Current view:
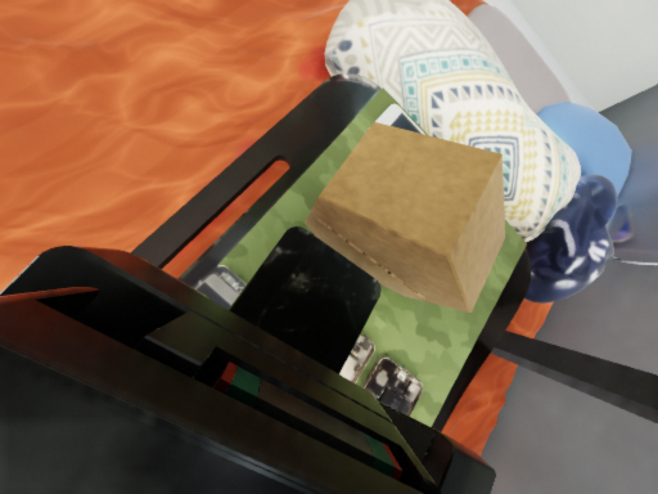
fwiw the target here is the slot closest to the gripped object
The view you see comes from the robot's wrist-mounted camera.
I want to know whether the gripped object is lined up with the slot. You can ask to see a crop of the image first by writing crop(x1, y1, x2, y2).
crop(200, 140, 440, 380)
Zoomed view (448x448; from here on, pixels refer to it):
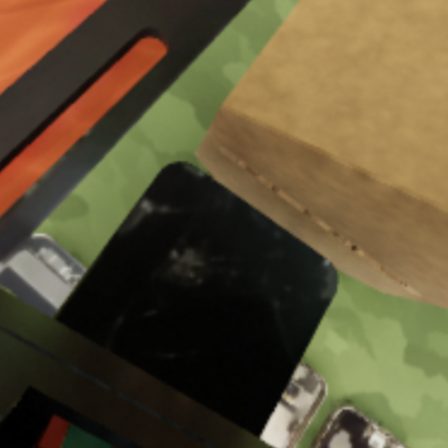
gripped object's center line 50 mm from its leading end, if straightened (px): (178, 343)
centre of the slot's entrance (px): (324, 225)
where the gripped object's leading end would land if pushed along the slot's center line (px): (276, 194)

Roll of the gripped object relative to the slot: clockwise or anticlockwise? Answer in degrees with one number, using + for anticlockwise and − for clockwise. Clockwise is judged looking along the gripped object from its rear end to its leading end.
0

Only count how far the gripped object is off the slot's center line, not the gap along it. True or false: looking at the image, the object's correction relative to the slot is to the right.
True
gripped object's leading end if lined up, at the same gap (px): (311, 246)

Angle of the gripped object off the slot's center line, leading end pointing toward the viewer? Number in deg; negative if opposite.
-2

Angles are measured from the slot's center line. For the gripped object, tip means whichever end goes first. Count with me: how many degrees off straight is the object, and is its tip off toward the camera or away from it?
2 degrees, away from the camera.

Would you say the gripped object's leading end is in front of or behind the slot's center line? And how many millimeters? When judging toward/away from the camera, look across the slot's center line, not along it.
Can't tell exactly from this view: somewhere between 10.0 mm in front and 3.0 mm behind. I'd look again from closer, or from another side.

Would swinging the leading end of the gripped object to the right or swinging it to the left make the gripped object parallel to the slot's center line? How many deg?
right, 2°

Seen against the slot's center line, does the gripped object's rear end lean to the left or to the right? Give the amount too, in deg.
right, 2°
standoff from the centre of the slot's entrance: 8.5 mm
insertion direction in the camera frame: [0.55, -0.81, 0.21]
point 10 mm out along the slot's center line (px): (309, 249)
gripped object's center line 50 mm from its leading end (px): (181, 346)
